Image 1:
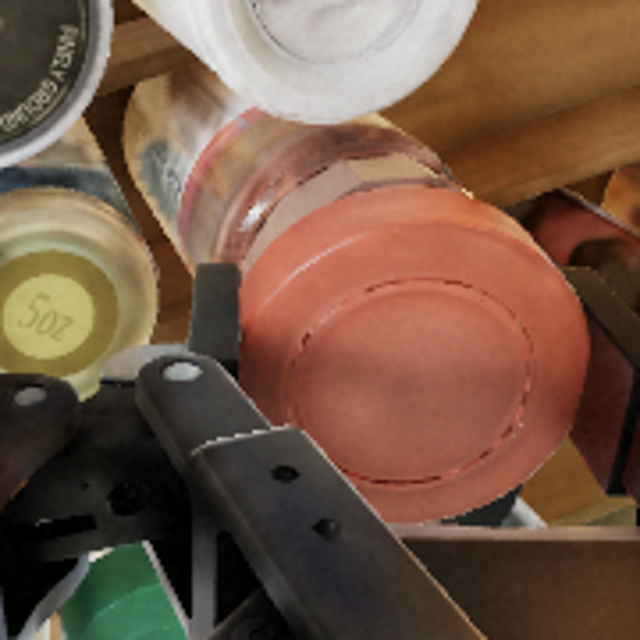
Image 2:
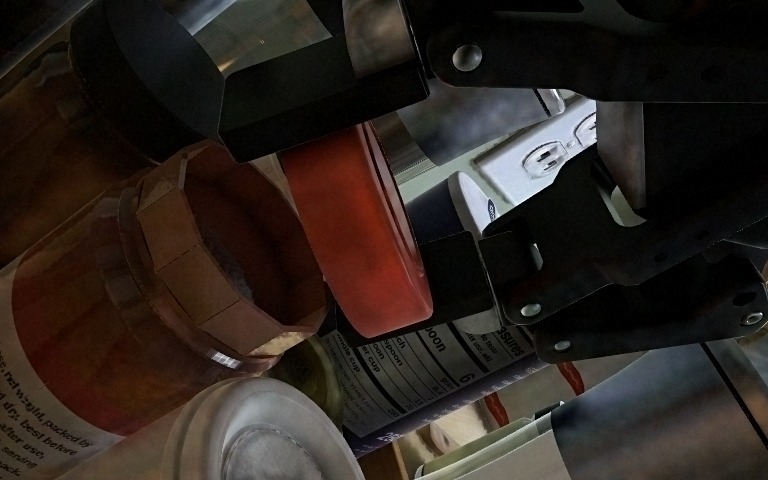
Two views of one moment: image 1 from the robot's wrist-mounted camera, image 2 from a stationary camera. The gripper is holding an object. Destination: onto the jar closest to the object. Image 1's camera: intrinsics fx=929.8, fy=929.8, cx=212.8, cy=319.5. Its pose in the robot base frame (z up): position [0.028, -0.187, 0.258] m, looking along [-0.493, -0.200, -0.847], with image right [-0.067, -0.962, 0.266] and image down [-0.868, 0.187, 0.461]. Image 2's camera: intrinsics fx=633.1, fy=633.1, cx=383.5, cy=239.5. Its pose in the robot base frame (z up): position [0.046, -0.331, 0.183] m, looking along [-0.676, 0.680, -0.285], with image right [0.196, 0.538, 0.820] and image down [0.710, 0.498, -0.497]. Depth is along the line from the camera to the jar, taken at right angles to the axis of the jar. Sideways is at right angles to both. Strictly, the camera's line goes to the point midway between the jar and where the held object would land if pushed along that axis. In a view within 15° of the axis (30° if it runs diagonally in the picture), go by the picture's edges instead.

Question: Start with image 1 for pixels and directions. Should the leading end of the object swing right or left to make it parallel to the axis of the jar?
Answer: Left

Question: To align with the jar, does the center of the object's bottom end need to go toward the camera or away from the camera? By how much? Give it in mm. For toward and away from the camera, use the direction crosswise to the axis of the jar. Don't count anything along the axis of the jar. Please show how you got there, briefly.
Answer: Image 1: leading end at (392, 341), jar at (384, 304)
Image 2: leading end at (328, 217), jar at (262, 234)
Let g be the gap along the axis, d the offset away from image 1's camera, and s the offset to the right in image 1
s ≈ -3.3 mm
In image 1 it looks 5.5 mm out along the axis: 0.61 g + 0.79 d + 0.01 s = 5.5
In image 2 it looks 13.8 mm out along the axis: 0.9 g + 0.11 d - 0.42 s = 13.8
Solving: g = 14.3 mm, d = -4.0 mm
Answer: Away, 4.0 mm

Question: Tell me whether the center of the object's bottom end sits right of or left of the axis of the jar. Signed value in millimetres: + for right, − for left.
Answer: -3.3
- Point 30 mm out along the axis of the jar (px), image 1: (466, 390)
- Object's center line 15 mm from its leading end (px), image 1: (409, 390)
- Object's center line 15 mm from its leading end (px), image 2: (392, 193)
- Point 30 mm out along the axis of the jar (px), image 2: (373, 161)
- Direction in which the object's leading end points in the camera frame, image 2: [-0.93, 0.34, 0.11]
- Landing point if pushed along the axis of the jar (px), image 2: (277, 249)
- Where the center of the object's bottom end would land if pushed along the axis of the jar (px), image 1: (358, 303)

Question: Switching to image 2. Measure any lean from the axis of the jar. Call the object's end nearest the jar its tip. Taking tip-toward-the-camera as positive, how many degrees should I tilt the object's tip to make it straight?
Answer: -9 degrees

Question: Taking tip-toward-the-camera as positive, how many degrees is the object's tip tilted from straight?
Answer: 9 degrees
